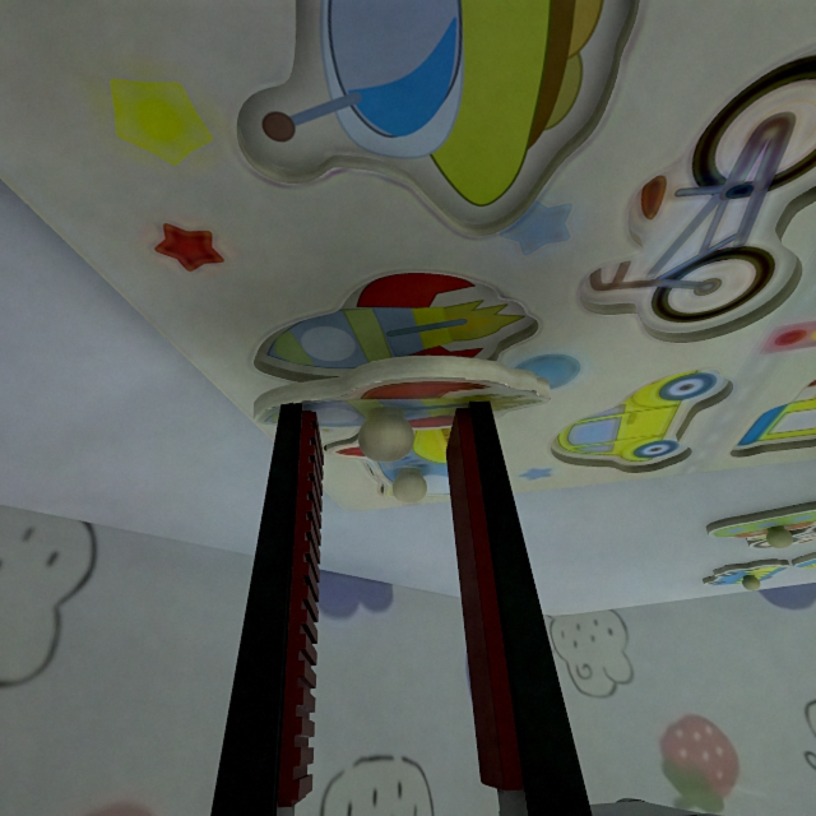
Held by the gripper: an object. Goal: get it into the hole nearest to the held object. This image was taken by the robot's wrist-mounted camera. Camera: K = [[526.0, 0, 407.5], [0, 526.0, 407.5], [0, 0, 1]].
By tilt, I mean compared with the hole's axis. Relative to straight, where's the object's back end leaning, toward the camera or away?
It's leaning away from the camera.

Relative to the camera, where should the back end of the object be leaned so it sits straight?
Toward the camera

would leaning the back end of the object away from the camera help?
no
